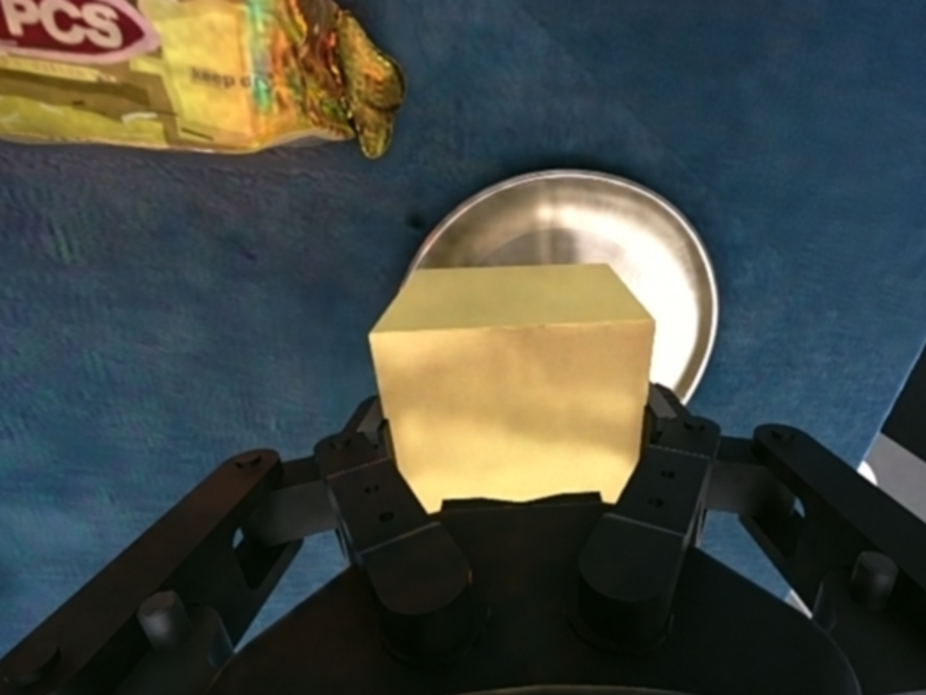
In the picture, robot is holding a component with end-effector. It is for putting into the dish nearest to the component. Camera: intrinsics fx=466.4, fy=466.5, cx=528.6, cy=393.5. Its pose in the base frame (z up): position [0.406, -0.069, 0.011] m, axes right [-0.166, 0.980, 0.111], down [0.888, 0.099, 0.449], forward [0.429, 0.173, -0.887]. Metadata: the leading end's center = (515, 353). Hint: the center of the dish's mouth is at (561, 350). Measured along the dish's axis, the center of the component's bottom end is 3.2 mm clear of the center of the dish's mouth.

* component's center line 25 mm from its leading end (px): (517, 379)
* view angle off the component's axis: 22 degrees
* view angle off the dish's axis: 24 degrees
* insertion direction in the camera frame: [-0.11, -0.45, 0.89]
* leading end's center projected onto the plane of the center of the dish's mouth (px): (515, 350)
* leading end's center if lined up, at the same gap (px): (562, 353)

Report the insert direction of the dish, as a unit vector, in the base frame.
[0.00, 0.00, -1.00]

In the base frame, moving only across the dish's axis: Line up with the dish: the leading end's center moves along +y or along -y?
+y

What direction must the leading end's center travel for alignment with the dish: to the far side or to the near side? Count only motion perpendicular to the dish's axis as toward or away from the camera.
far side

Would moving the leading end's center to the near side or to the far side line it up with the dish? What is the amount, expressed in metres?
0.0070 m to the far side

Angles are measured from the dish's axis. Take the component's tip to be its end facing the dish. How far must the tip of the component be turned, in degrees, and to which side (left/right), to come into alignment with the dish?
4 degrees, left

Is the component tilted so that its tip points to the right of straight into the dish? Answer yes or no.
yes

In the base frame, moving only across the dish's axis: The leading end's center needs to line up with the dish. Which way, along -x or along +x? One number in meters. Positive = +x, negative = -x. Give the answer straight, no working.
-0.0023

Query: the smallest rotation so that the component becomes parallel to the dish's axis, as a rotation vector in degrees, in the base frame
[-3, -1, 0]

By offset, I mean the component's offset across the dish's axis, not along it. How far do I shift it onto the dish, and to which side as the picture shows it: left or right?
18.0 mm to the right
